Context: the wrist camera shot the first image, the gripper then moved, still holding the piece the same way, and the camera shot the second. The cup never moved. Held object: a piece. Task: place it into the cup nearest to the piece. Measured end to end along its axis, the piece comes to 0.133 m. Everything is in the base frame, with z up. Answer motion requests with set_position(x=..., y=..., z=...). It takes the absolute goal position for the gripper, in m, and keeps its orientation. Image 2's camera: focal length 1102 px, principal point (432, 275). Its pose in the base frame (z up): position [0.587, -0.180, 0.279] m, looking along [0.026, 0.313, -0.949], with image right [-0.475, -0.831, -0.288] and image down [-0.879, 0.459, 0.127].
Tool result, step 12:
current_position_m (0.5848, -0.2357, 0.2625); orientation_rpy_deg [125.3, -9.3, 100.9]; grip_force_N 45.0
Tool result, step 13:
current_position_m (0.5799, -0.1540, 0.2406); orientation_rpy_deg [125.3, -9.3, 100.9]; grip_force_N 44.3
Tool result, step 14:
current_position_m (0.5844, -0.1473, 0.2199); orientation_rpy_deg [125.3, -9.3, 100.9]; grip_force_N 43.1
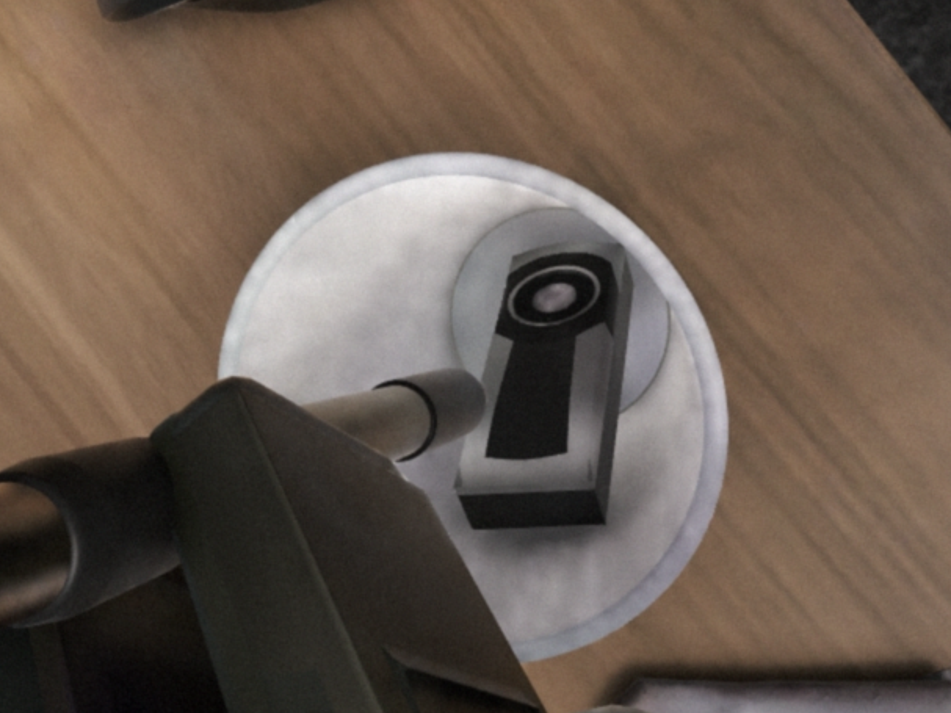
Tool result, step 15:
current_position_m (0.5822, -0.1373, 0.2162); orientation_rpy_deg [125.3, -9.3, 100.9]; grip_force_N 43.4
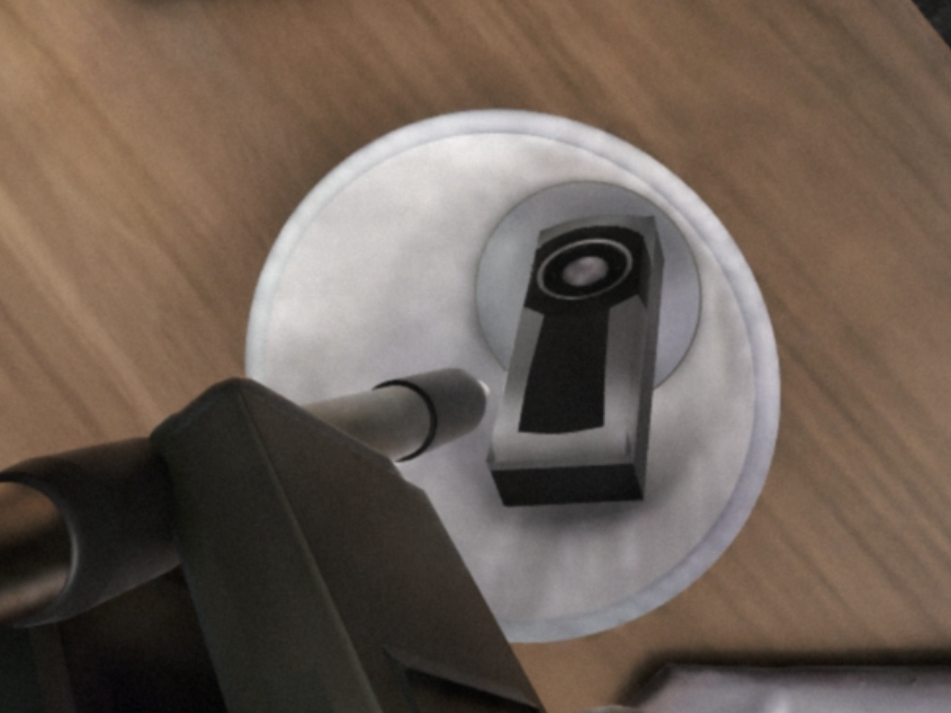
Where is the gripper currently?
(0.5822, -0.1373, 0.2162)
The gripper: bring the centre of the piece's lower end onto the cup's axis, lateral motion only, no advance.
set_position(x=0.5813, y=-0.1364, z=0.2162)
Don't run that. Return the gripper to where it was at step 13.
set_position(x=0.5799, y=-0.1540, z=0.2406)
